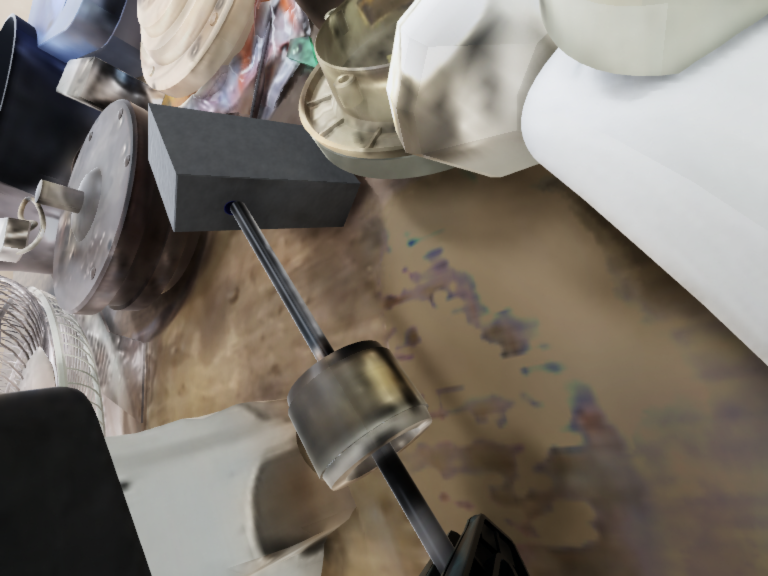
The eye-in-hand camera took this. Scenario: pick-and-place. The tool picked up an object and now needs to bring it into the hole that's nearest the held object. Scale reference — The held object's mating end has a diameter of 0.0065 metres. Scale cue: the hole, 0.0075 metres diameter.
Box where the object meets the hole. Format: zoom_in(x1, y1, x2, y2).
zoom_in(180, 150, 280, 250)
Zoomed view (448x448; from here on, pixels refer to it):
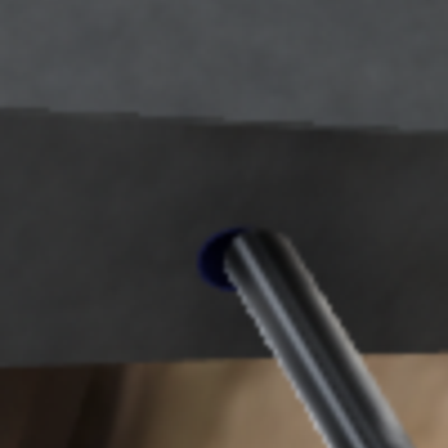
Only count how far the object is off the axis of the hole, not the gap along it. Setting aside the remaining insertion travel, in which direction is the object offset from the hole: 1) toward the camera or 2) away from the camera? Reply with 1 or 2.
1
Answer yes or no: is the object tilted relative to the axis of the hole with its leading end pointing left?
Yes
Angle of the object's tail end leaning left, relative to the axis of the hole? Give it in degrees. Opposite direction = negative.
-3
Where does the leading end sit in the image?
x=254, y=250
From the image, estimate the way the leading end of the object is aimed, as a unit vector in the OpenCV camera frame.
[-0.54, -0.71, 0.46]
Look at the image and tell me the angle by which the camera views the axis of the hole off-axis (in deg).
41°
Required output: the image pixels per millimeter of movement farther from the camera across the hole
7.8
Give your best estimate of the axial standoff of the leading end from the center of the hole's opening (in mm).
7.9 mm
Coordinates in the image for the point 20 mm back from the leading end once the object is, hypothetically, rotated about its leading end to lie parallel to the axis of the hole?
x=320, y=384
